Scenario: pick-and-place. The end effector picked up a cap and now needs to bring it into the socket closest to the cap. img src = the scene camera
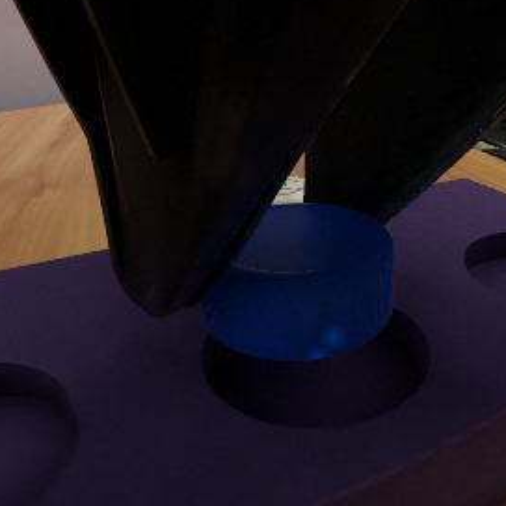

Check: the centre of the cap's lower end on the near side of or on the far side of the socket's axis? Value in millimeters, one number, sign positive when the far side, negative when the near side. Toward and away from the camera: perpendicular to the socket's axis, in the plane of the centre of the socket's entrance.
4
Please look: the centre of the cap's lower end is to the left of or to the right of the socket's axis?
left
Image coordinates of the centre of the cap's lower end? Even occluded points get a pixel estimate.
(296, 303)
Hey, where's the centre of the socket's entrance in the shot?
(315, 347)
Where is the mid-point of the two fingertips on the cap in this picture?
(295, 277)
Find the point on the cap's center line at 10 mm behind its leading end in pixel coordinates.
(294, 246)
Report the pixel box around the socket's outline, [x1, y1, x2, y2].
[200, 290, 430, 428]
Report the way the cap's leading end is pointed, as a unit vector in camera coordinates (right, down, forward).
[0.02, 0.93, 0.36]
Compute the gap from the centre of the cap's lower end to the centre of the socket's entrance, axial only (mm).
6 mm
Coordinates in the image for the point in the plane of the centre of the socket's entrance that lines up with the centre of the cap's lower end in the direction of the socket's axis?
(297, 333)
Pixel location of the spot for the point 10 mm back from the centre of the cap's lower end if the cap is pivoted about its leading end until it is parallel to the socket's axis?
(294, 246)
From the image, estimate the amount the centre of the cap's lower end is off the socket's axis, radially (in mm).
5 mm
